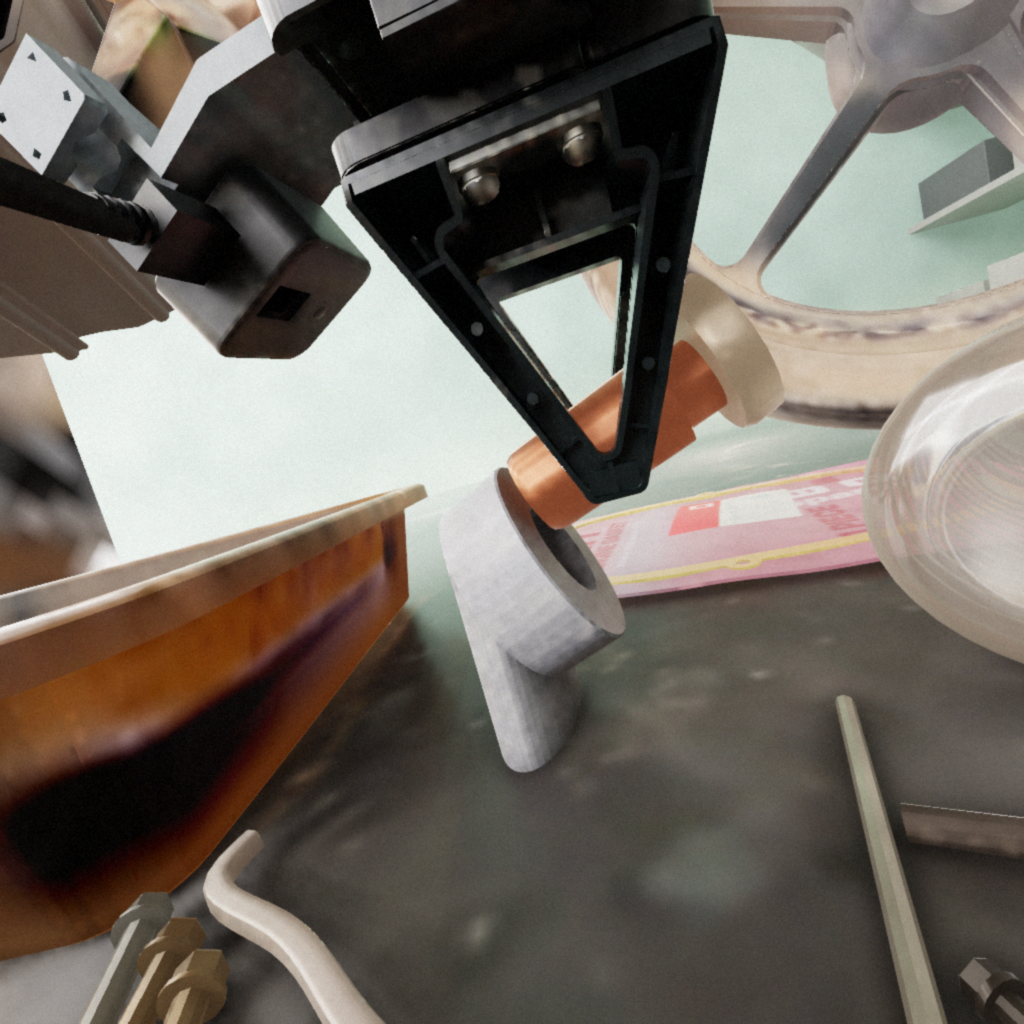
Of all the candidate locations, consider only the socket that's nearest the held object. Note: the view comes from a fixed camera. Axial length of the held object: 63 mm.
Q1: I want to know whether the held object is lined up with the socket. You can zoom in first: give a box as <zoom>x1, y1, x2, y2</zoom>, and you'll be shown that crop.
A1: <zoom>270, 250, 760, 740</zoom>
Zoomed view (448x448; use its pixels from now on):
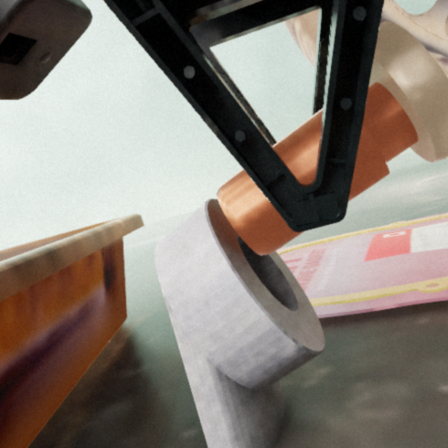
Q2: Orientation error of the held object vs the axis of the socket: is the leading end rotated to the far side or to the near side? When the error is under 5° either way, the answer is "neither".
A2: neither
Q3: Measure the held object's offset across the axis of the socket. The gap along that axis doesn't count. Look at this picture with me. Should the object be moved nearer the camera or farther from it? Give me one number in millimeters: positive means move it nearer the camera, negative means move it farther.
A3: -5.9 mm
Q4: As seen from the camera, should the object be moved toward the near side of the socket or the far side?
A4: far
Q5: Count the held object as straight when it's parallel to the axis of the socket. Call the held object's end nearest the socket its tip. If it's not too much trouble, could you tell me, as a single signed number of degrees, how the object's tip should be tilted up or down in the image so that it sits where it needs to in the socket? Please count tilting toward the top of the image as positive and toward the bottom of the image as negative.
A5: -2.8°
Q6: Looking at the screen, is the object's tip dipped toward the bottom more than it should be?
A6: No
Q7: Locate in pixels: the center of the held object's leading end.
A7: [240, 223]
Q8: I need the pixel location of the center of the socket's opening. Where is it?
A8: [268, 270]
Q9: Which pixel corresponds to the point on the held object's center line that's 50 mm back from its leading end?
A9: [385, 119]
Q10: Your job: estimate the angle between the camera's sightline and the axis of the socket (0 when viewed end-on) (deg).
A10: 76.4°
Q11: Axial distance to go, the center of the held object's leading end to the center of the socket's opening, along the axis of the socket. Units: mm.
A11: 3.7 mm
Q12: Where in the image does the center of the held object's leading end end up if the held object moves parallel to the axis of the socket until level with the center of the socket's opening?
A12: [231, 230]
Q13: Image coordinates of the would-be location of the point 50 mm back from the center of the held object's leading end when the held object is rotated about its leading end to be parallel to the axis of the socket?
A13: [380, 112]
